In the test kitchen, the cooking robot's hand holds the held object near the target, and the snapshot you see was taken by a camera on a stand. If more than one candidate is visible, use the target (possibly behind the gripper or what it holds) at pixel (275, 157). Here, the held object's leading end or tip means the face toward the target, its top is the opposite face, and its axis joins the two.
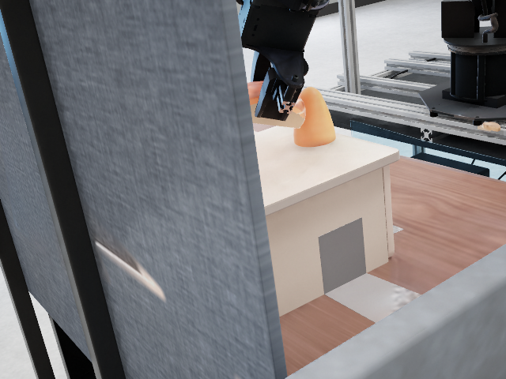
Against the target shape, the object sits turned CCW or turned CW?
CW

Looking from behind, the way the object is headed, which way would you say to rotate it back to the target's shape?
Counterclockwise.

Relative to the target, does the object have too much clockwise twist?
Yes.

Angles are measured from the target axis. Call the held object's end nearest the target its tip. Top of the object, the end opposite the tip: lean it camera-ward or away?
Away

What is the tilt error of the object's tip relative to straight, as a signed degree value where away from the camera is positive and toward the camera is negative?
+14°

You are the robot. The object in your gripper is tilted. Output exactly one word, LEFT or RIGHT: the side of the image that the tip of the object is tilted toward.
LEFT

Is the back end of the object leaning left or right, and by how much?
Right, 21°

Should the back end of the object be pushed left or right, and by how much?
Left, 21°

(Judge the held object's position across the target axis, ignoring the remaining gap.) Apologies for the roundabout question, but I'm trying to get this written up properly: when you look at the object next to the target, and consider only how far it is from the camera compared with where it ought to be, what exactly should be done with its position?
Move it closer to the camera

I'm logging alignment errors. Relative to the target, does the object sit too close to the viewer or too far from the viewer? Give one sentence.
It sits too far from the viewer.
